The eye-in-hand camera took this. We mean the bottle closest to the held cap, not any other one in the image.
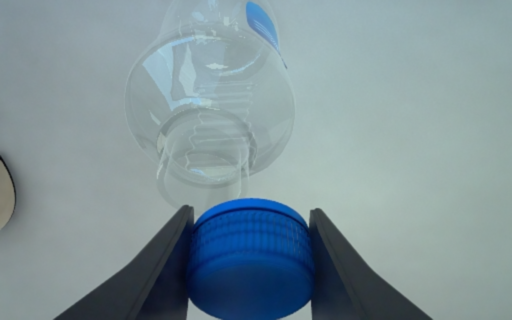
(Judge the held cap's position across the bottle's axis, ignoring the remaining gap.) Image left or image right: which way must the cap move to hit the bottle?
Image left
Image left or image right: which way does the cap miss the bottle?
Image right
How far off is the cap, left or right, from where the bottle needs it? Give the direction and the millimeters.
14.1 mm right
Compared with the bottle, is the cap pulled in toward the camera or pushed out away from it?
Pushed out
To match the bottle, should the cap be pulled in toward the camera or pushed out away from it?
Pulled in
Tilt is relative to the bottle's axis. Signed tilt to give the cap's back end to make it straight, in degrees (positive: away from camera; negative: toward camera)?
-3°
